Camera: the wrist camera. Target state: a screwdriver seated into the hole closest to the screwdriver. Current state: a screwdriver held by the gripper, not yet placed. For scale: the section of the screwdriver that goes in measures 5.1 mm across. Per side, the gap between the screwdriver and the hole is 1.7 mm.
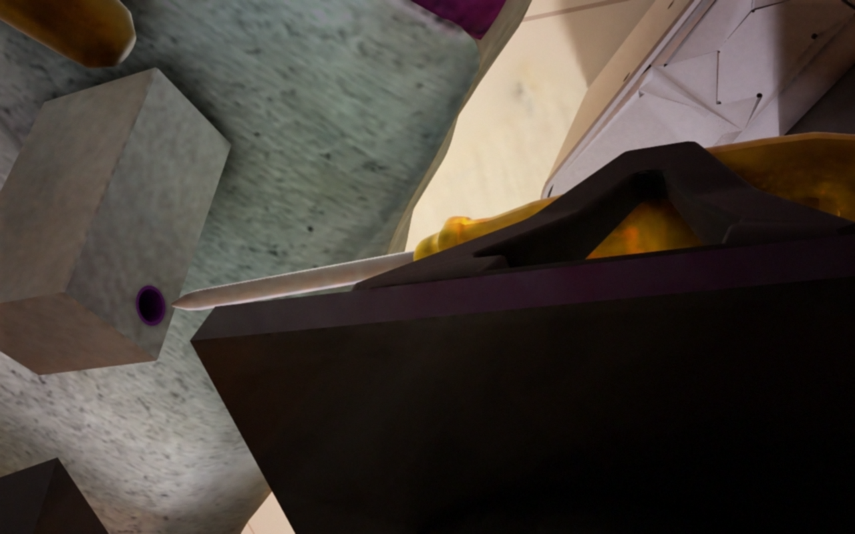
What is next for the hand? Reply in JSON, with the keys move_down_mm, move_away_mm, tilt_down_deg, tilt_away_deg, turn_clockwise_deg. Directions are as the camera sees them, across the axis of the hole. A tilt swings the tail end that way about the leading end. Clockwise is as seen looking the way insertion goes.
{"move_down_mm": -0.6, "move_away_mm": 5.0, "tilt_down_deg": 1, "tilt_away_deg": -1, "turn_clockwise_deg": 0}
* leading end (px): (172, 304)
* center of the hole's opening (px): (150, 305)
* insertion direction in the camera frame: [-0.87, 0.14, 0.47]
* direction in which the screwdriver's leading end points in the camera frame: [-0.88, 0.15, 0.45]
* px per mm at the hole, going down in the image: 3.9
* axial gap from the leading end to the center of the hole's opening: 12 mm
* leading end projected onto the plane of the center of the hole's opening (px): (137, 310)
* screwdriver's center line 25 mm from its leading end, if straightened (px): (252, 292)
